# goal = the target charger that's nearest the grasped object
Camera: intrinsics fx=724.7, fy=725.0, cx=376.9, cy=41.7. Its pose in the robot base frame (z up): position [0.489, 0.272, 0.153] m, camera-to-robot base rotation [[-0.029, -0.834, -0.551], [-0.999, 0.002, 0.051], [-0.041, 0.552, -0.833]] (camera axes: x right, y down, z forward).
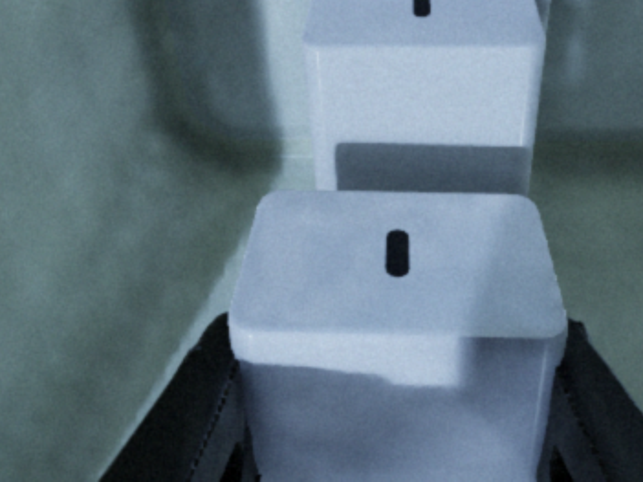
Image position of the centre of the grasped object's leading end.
(395, 298)
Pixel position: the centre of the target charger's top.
(421, 147)
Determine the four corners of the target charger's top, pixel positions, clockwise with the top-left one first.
(303, 46), (543, 46), (521, 233), (322, 230)
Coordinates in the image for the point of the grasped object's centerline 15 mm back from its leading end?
(395, 381)
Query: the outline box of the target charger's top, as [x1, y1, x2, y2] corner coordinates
[303, 46, 543, 233]
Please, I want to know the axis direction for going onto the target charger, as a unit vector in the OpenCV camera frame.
[0.04, -0.55, 0.83]
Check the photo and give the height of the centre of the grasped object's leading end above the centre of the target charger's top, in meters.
0.0238
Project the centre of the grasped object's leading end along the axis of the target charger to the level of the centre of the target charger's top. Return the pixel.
(398, 187)
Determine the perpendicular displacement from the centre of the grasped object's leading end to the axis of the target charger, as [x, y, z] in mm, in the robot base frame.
[9.7, -4.3, 0.0]
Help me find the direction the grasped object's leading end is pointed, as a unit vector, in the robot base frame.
[-0.13, 0.02, -0.99]
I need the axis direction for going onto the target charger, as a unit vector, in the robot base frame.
[0.00, 0.00, -1.00]
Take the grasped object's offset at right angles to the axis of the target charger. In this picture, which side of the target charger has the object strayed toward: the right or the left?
It has strayed toward the left.
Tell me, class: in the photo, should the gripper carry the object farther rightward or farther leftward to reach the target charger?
It should carry it farther rightward.
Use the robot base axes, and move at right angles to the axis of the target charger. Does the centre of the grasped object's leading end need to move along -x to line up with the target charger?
No
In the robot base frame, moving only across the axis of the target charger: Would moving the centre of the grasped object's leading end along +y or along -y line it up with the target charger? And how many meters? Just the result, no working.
0.0043 m -y
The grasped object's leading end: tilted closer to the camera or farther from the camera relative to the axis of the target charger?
Farther
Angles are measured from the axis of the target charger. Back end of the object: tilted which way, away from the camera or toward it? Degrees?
Toward the camera, 7°
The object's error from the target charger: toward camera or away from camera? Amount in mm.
Away from camera, 9.8 mm.
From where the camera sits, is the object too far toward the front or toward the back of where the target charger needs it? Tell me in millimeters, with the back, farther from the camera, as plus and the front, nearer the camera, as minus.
+9.8 mm
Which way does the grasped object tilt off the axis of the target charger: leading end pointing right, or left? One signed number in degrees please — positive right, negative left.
-1
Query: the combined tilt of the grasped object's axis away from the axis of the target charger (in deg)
7
